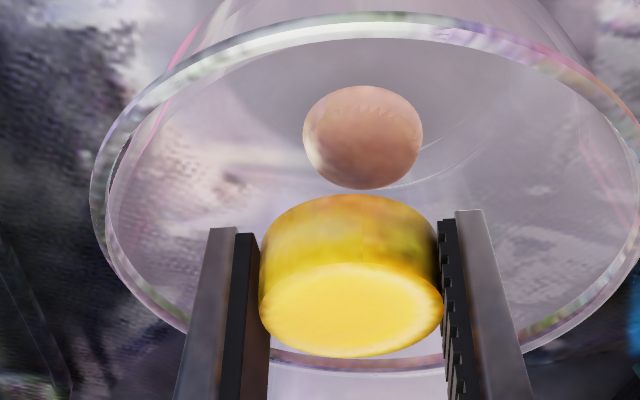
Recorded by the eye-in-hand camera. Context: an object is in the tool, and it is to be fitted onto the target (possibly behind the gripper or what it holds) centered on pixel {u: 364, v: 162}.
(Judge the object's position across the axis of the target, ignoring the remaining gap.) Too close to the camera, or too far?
Too far.

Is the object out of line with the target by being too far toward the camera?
No

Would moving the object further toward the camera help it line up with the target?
Yes

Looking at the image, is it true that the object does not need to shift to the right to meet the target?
No
